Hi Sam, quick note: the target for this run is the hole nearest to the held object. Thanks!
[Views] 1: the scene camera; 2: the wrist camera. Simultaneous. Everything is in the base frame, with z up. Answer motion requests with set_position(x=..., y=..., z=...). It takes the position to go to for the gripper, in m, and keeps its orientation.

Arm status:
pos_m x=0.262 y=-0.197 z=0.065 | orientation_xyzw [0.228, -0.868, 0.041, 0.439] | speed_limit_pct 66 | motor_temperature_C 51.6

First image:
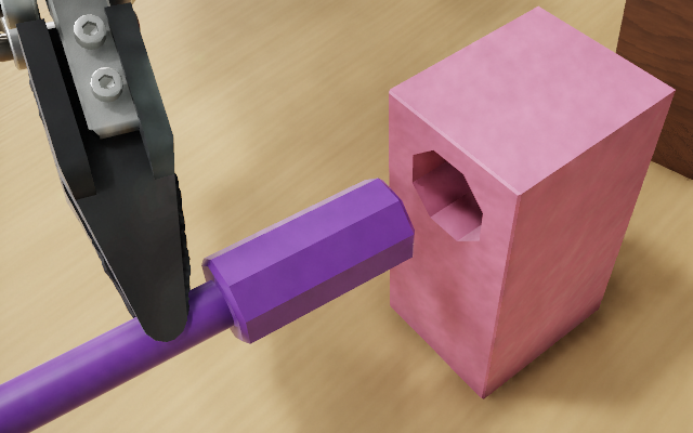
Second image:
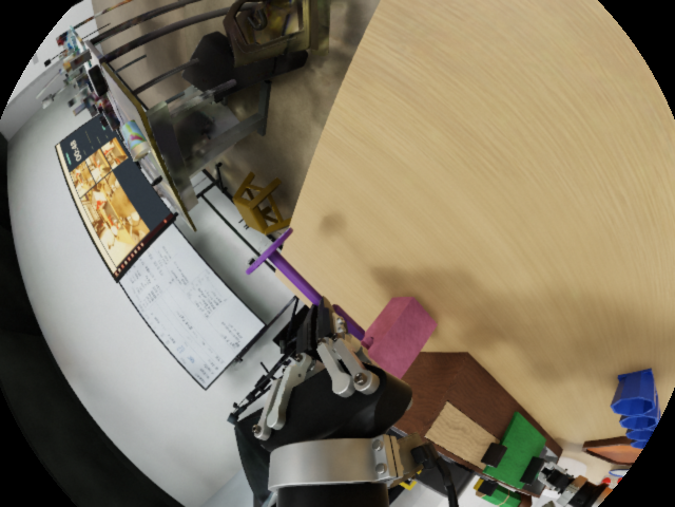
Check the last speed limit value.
66%

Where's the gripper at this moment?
x=0.262 y=-0.197 z=0.065
